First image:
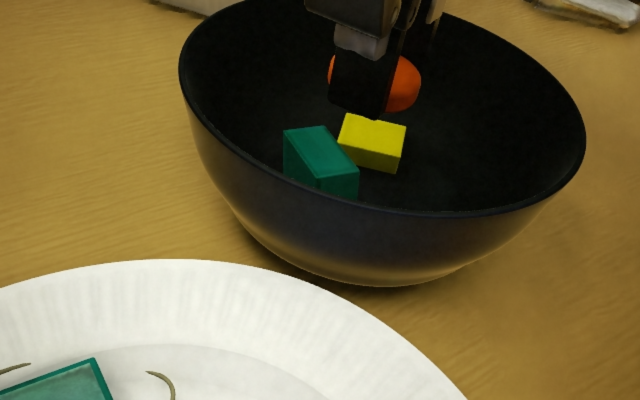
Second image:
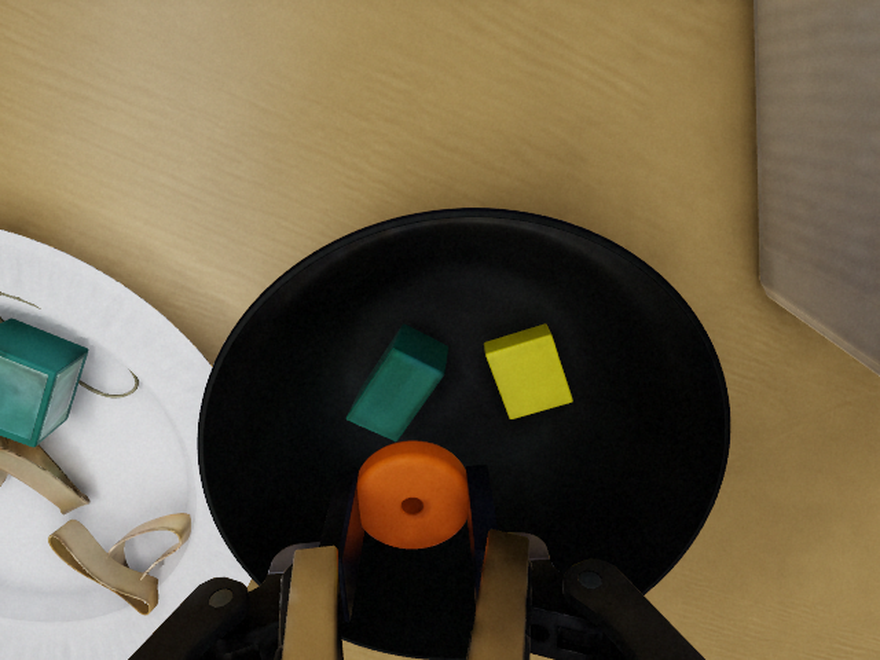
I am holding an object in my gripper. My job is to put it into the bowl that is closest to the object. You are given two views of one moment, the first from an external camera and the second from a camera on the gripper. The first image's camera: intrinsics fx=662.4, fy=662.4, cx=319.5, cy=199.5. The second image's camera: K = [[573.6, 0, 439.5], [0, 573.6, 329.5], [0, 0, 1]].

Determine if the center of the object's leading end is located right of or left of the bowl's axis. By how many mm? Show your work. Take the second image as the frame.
Leading end at (412, 485), bowl at (467, 474)
Gap along the axis ≈ 3.0 mm
Pushed straight in, it lands at (413, 479)
Its miss has a component of 54.5 px left
Scale that way ≈ 3.09 px/mm
Offset = 54.5 / 3.09 = 17.6 mm
Answer: left, 17.6 mm

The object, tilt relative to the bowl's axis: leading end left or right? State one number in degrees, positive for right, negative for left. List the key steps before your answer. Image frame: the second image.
Leading end at (412, 485)
10 mm back along its center line: (412, 506)
If it were straight, that would be at (412, 506)
The difference has a component of 0.3 px left
At about 3.31 px/mm, that's 0.3 / 3.31 = 0.1 mm
Its tail end leans asin(0.1 / 10) = 1° that way, so its leading end points right
Answer: 1

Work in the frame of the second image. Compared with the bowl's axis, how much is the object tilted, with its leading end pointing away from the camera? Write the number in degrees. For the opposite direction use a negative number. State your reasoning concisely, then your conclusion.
If it were straight, the object would be seen about 37° from end-on
It's seen about 39° from end-on
Its tail end leans 39 - 37 = 2° away from the camera, so its leading end points towards the camera
Answer: -2

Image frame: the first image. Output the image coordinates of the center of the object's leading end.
(371, 89)

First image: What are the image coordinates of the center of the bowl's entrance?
(385, 78)

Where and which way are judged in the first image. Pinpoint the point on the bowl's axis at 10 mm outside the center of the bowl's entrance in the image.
(391, 57)

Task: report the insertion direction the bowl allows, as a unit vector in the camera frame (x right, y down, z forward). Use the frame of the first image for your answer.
[-0.16, 0.75, 0.64]

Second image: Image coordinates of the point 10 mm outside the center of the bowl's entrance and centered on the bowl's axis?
(469, 494)

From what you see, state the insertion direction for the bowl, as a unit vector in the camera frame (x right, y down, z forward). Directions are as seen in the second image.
[-0.03, -0.38, 0.93]

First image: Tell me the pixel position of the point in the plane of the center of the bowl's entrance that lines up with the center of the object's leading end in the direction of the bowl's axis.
(369, 95)
